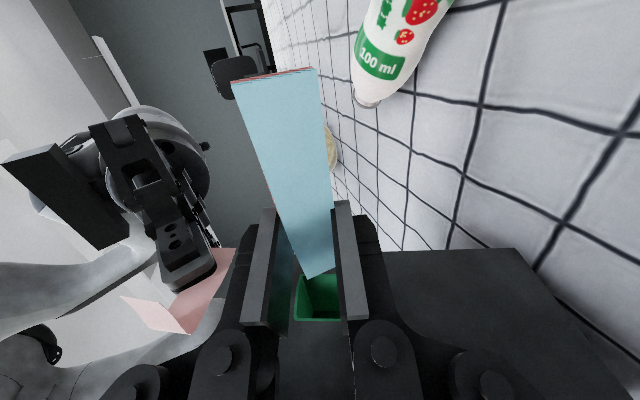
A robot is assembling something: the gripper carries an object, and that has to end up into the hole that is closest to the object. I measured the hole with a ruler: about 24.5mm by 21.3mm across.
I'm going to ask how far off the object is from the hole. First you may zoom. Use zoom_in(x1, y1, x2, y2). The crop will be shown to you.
zoom_in(160, 70, 450, 360)
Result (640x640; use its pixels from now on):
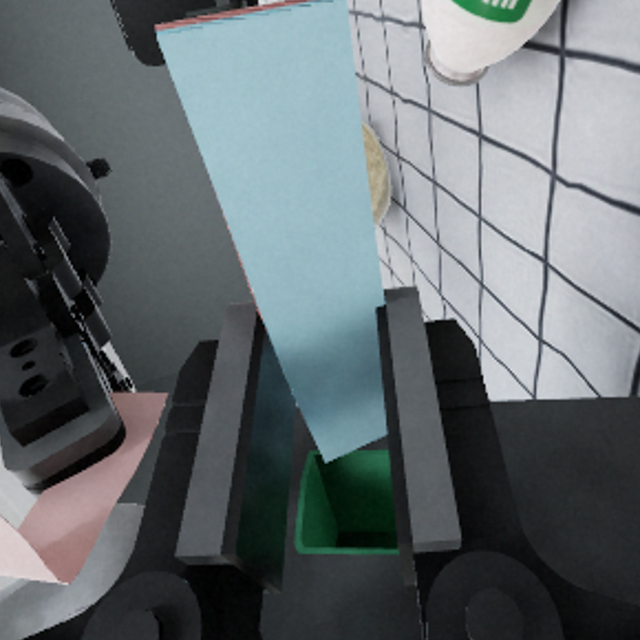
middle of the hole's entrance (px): x=359, y=497
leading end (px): x=348, y=413
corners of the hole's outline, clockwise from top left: x=310, y=454, x=414, y=453, x=417, y=549, x=296, y=547
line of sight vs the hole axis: 29 degrees
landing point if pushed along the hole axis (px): x=361, y=467
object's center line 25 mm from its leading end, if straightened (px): x=328, y=323
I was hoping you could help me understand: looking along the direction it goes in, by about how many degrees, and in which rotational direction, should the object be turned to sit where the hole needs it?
26° clockwise
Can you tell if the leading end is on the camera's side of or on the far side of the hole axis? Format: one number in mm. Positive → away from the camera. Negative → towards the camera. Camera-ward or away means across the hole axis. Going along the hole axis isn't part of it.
6.9
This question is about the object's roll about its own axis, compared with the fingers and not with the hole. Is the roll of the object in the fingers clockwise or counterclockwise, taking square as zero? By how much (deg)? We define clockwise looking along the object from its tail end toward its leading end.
22 degrees counterclockwise
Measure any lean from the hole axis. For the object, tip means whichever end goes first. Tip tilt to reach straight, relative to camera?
9° toward the camera.
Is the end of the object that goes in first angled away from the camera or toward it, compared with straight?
away
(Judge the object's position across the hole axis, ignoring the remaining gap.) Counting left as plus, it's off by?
-2.0 mm
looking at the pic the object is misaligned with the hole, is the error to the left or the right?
to the right
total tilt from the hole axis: 9 degrees
